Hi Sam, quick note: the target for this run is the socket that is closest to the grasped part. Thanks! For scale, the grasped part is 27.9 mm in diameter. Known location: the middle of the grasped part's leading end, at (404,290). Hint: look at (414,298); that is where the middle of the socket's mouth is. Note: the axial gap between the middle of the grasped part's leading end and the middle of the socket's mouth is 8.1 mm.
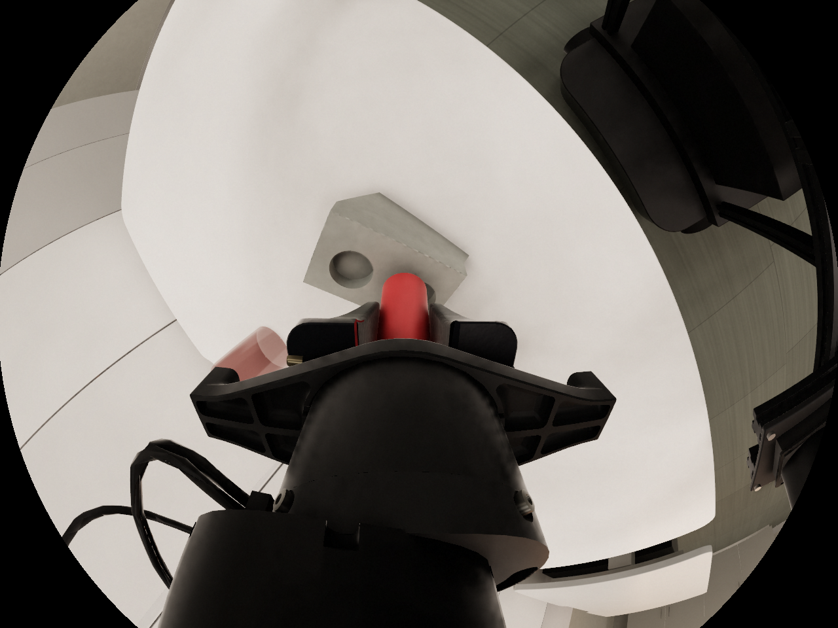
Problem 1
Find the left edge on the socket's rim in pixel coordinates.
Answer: (393,297)
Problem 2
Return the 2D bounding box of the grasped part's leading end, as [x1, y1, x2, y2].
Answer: [382, 272, 426, 307]
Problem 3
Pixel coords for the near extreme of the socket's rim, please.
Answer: (415,280)
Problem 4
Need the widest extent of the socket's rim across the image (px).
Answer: 43
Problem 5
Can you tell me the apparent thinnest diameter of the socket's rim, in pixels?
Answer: 33
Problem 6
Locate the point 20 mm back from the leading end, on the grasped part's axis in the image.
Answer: (404,311)
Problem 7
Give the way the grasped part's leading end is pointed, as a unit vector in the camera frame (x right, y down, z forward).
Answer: [-0.03, -0.66, 0.75]
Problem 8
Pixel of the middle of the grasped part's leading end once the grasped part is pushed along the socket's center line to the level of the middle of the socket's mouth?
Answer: (404,283)
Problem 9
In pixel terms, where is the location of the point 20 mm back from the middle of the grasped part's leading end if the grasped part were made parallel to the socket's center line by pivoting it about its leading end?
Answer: (403,311)
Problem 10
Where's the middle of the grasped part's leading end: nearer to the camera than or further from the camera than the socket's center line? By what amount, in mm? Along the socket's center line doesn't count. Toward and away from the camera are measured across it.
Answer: 12.1 mm nearer
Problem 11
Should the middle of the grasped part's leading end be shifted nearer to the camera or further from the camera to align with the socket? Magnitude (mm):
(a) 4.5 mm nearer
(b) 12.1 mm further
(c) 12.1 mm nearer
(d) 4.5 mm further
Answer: b
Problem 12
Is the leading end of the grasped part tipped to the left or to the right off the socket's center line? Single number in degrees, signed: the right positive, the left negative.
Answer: -1
